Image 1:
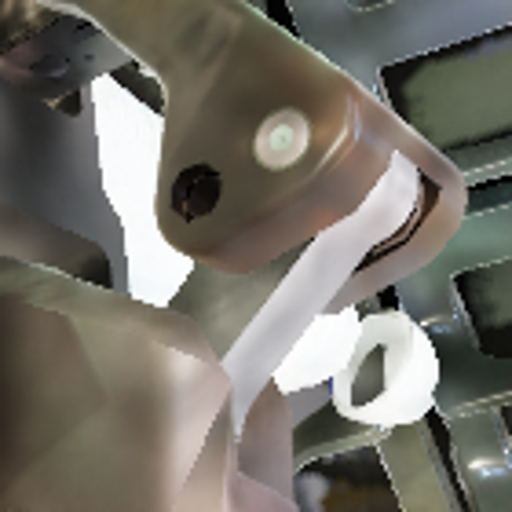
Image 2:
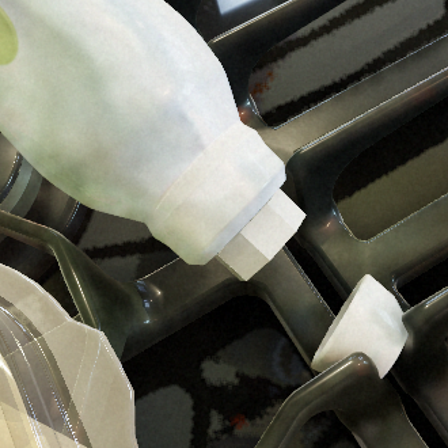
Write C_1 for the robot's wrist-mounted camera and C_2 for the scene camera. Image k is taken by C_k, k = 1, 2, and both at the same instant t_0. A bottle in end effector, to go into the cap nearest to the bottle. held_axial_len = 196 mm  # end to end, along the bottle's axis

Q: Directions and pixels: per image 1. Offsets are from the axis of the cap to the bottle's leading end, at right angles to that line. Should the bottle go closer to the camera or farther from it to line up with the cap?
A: Farther
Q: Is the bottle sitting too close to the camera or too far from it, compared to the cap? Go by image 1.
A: Too close
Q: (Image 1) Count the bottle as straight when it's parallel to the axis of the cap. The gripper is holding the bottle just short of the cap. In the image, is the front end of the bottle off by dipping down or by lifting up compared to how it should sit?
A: up
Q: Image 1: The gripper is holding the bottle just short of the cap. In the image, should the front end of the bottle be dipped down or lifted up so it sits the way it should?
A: down
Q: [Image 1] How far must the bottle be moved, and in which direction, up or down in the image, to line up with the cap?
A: 1.3 mm up
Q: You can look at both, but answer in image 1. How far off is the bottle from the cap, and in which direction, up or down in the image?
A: 1.3 mm down
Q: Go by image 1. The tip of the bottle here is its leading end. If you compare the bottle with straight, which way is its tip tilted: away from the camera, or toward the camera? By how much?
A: Away from the camera, 19 degrees
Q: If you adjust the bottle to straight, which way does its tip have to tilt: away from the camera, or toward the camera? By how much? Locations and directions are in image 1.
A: Toward the camera, 19 degrees
